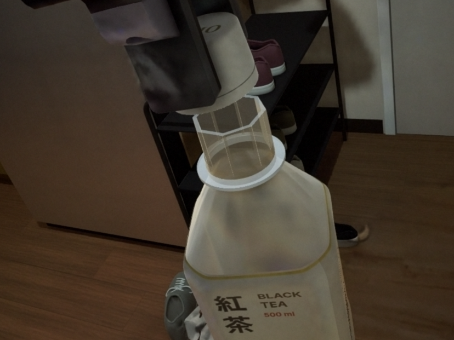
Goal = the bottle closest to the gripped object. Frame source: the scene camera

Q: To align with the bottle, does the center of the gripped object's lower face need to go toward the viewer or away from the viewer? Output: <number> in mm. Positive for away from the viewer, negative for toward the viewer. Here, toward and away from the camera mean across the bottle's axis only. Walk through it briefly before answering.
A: Lower end at (214,88), bottle at (228,113)
Gap along the axis ≈ 9.0 mm
Pushed straight on, it lands at (220,111)
Its miss has a component of 4.0 px away from the viewer
Scale that way ≈ 1.49 px/mm
Offset = 4.0 / 1.49 = 2.7 mm
So: -2.7

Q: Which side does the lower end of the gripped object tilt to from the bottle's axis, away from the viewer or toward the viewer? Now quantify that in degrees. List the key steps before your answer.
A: Lower end at (214,88)
10 mm back along its center line: (204,62)
If it were straight, that would be at (207,62)
The difference has a component of 0.5 px away from the viewer
At about 1.31 px/mm, that's 0.5 / 1.31 = 0.4 mm
Its top leans asin(0.4 / 10) = 2° that way, so its lower end points toward the viewer
So: 2° toward

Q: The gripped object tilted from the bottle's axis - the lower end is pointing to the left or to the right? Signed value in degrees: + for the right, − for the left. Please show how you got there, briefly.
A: Lower end at (214,88)
10 mm back along its center line: (204,62)
If it were straight, that would be at (207,62)
The difference has a component of 2.8 px to the left
At about 3.09 px/mm, that's 2.8 / 3.09 = 0.9 mm
Its top leans asin(0.9 / 10) = 5° that way, so its lower end points to the right
So: 5

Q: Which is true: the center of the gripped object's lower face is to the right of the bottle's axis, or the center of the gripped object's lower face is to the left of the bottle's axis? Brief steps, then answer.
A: Lower end at (214,88), bottle at (228,113)
Gap along the axis ≈ 9.0 mm
Pushed straight on, it lands at (220,111)
Its miss has a component of 6.9 px to the left
Scale that way ≈ 2.93 px/mm
Offset = 6.9 / 2.93 = 2.4 mm
So: left
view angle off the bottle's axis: 59°
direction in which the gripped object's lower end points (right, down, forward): [0.32, 0.80, 0.51]
